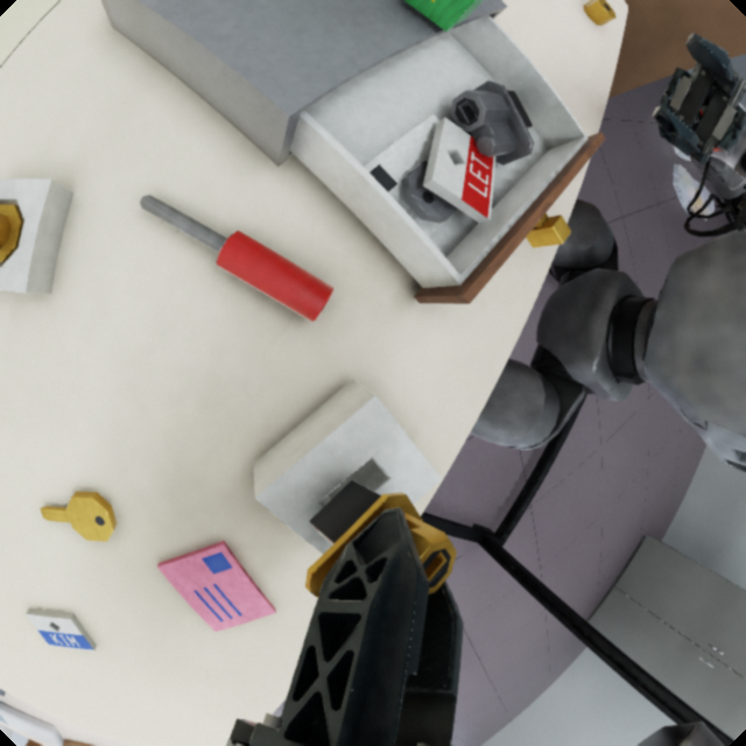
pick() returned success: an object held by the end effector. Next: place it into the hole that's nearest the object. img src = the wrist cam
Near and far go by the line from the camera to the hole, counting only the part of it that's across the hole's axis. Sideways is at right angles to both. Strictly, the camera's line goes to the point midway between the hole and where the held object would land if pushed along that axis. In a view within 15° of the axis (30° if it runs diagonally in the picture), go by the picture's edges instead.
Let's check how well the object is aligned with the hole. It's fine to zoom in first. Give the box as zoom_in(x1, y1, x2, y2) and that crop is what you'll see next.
zoom_in(270, 370, 510, 610)
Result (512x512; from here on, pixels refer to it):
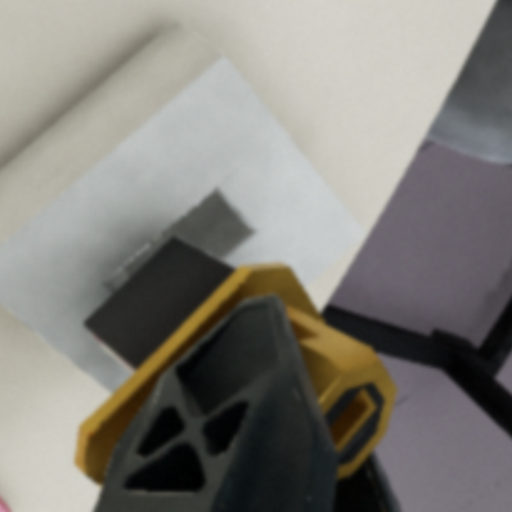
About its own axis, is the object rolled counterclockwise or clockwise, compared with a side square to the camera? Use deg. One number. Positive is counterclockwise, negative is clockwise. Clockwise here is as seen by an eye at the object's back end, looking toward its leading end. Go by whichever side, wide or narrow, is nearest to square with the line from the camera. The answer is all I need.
-12
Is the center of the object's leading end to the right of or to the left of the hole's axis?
Left
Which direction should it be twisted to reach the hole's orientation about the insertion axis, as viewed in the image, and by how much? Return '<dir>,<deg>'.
counterclockwise,7
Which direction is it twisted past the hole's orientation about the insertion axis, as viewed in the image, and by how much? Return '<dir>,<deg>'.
clockwise,7
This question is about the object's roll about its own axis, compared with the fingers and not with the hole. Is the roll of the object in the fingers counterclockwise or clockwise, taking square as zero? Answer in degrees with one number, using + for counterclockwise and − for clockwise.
-1
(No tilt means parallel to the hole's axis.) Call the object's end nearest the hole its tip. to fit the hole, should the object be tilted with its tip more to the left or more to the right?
right
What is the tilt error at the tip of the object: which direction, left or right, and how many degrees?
Left, 19°
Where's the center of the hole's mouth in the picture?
(181, 257)
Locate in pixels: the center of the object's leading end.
(139, 292)
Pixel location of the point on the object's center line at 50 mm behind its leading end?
(315, 407)
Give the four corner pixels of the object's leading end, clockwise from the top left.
(78, 322), (173, 231), (196, 263), (106, 351)
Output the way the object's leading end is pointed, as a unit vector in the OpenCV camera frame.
[-0.60, -0.07, 0.80]
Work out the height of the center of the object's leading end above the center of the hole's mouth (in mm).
5 mm
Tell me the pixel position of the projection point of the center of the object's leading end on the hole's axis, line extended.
(188, 269)
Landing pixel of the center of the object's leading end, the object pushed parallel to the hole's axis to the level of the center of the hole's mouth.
(133, 279)
